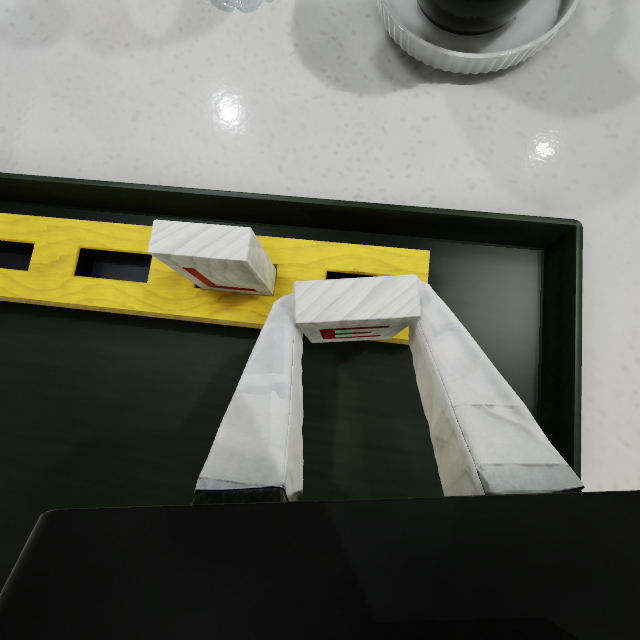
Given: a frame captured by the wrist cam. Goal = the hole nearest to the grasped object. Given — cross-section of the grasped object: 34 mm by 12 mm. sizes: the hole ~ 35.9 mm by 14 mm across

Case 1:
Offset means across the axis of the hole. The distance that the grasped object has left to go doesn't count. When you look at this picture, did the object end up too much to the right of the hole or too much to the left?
left
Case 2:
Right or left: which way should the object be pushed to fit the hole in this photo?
It should be pushed to the right.
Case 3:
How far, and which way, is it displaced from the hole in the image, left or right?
7.0 mm left
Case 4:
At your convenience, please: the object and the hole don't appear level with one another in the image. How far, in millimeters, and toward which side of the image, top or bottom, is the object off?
Toward the bottom, 16.8 mm
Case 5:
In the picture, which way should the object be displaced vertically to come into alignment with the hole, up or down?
Up
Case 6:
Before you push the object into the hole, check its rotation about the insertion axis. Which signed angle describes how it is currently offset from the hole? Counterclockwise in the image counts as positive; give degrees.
+9°
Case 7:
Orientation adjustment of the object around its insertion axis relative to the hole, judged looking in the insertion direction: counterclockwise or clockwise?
clockwise
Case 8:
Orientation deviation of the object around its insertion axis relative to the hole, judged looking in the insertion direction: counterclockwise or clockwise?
counterclockwise
